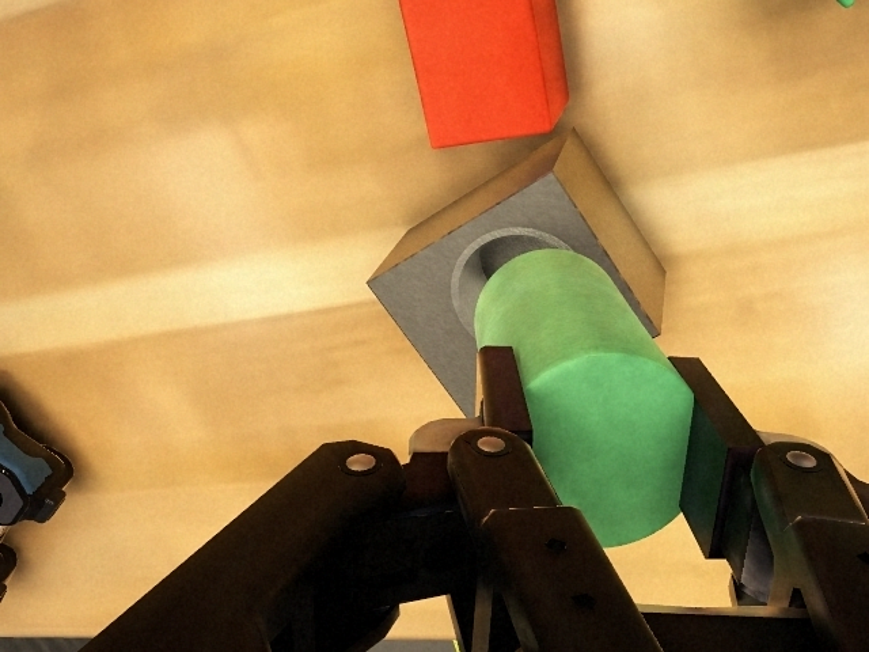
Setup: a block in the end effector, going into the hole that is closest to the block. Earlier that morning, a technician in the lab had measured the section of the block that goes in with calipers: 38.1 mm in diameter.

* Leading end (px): (547, 319)
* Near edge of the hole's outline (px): (541, 239)
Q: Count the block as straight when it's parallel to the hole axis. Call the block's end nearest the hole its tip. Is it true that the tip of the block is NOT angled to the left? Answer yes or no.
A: no
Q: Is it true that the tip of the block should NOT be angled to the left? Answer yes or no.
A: yes
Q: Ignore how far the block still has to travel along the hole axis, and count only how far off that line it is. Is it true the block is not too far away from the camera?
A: Yes
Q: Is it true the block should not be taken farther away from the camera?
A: No
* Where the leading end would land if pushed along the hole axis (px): (564, 268)
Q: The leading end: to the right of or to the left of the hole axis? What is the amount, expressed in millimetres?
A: Right, 9 mm
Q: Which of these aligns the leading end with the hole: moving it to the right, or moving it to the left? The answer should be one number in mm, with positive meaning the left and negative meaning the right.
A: 9
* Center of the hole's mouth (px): (521, 295)
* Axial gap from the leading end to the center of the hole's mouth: 33 mm
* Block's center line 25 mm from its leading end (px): (561, 354)
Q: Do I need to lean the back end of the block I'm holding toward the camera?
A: No.
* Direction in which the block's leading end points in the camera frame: [0.00, -0.33, 0.94]
